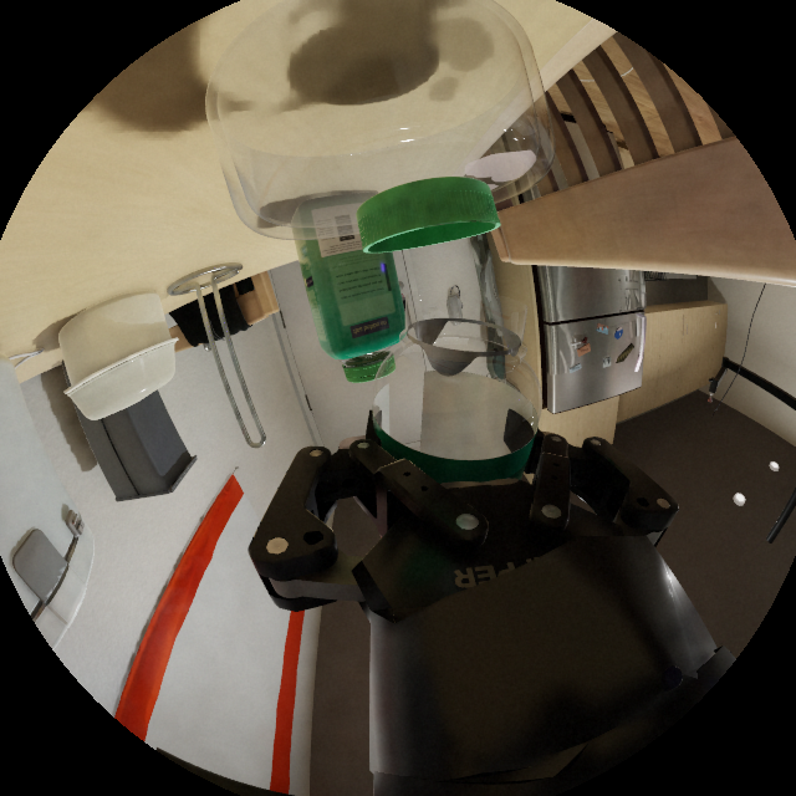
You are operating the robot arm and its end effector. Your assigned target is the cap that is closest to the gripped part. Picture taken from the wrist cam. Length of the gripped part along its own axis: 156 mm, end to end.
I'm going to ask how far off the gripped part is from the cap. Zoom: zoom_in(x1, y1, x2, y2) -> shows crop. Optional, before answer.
zoom_in(230, 160, 620, 550)
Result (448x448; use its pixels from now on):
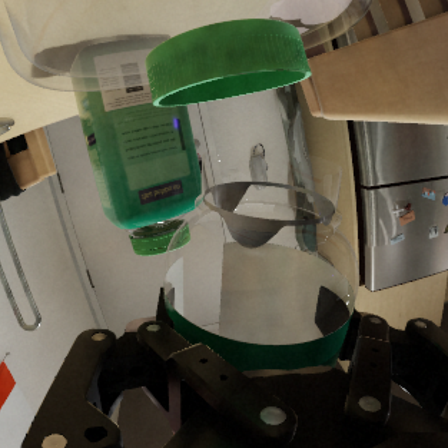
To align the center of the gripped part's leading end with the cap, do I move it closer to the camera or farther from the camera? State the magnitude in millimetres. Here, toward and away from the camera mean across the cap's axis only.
Unclear from this view: probably between 6.0 mm closer and 11.0 mm farther. I'd look again from closer, or from another side.
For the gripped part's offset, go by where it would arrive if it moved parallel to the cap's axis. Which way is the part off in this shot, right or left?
It's off to the right.
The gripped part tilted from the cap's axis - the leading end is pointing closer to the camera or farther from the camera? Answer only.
Closer
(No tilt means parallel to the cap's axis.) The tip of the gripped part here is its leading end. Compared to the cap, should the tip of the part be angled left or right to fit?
Left.
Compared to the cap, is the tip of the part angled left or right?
Right.
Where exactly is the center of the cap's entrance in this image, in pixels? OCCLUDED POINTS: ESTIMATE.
(231, 87)
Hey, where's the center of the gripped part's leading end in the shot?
(272, 158)
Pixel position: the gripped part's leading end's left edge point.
(202, 154)
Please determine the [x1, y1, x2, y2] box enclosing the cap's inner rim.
[157, 70, 306, 103]
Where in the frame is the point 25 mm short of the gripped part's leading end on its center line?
(267, 223)
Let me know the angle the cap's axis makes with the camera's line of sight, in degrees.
82
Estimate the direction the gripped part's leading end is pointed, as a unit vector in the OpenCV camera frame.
[0.00, -0.87, -0.49]
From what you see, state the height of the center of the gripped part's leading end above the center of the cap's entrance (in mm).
28.8
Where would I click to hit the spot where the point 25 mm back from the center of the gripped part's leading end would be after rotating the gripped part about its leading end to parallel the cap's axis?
(282, 224)
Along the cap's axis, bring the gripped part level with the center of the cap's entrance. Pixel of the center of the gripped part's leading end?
(257, 80)
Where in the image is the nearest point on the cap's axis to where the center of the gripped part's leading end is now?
(246, 161)
